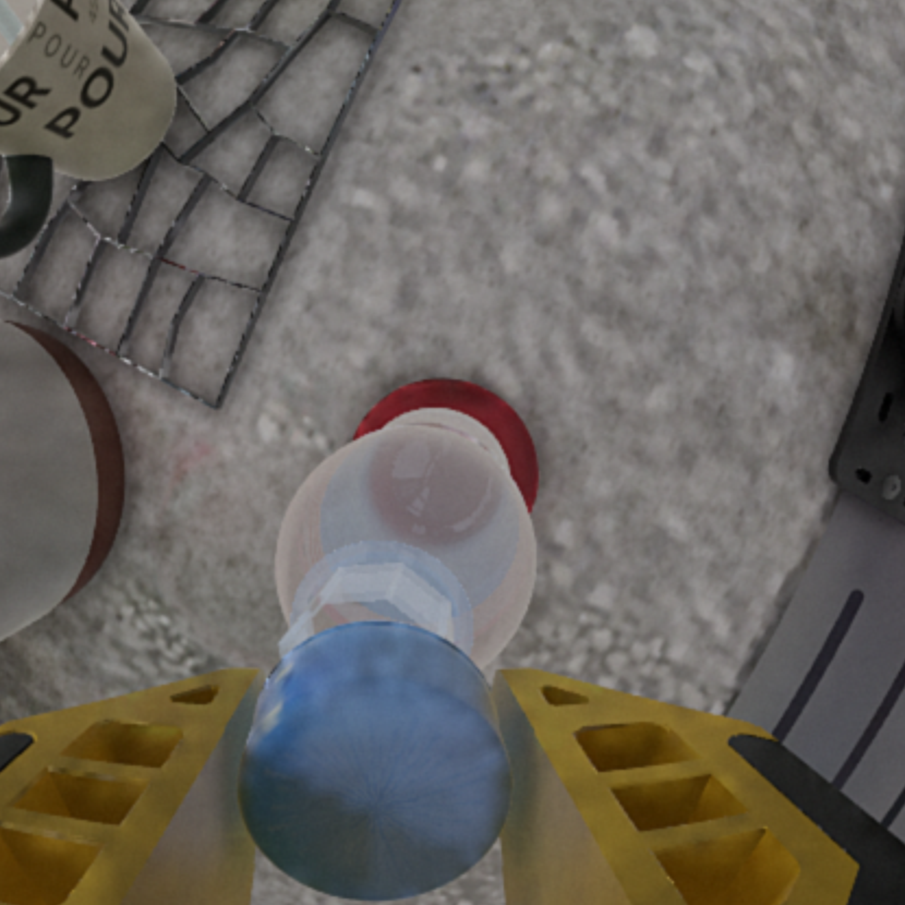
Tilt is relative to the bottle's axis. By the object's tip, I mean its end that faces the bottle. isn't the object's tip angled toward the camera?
no
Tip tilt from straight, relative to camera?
3° away from the camera.
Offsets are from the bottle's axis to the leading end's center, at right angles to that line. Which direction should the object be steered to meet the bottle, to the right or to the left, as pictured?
It should be steered to the left.
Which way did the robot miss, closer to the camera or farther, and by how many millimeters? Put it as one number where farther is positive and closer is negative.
+2.5 mm
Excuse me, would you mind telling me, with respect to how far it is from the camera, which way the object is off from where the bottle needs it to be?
Too far from the camera
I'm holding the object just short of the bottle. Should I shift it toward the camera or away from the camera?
I should shift it toward the camera.
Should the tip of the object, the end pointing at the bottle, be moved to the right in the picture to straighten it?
Yes
